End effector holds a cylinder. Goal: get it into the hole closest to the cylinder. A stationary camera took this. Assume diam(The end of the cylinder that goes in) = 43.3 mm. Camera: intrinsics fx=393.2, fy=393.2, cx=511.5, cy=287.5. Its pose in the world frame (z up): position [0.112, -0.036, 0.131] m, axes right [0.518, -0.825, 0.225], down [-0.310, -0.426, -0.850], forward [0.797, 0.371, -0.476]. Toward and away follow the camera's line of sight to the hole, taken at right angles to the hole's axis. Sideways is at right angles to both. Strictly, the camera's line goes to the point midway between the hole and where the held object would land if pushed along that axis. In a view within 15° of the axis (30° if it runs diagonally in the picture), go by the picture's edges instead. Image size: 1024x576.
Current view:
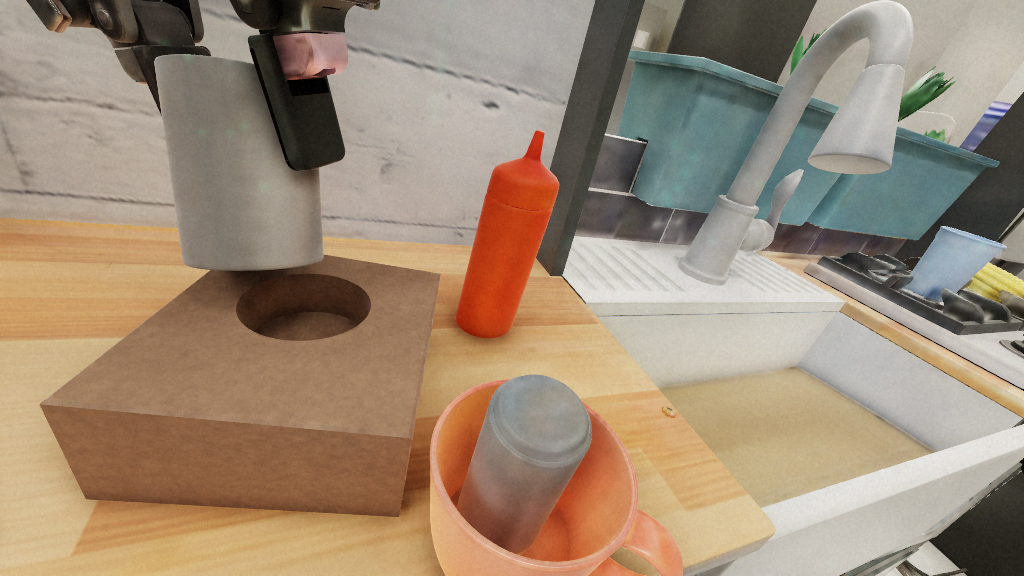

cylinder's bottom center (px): [258, 260]
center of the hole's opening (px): [308, 303]
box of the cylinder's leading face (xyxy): [183, 251, 323, 271]
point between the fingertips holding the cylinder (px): [266, 167]
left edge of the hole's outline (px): [235, 307]
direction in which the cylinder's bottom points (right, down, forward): [-0.05, 0.97, 0.23]
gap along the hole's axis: 11.6 mm
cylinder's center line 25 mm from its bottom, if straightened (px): [252, 194]
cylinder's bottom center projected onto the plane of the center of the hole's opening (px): [261, 286]
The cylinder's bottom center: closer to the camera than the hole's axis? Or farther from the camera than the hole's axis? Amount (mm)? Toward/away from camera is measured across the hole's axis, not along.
13.3 mm farther
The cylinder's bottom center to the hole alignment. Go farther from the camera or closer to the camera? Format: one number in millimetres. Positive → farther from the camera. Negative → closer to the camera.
-13.3
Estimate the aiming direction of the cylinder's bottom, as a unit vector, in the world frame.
[-0.15, -0.29, -0.95]
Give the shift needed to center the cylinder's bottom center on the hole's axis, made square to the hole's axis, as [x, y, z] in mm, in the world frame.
[6.3, -19.1, 0.0]
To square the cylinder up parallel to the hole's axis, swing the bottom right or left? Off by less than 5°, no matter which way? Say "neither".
neither
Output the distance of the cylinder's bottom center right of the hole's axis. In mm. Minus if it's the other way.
-15.0
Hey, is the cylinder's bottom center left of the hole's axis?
yes
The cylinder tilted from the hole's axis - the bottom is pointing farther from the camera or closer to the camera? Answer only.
closer
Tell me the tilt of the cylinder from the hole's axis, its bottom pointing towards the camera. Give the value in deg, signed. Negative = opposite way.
+19
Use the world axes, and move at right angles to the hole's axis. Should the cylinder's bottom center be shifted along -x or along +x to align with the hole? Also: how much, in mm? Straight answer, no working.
6.3 mm +x
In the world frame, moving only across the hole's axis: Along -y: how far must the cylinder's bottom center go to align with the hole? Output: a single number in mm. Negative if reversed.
+19.1
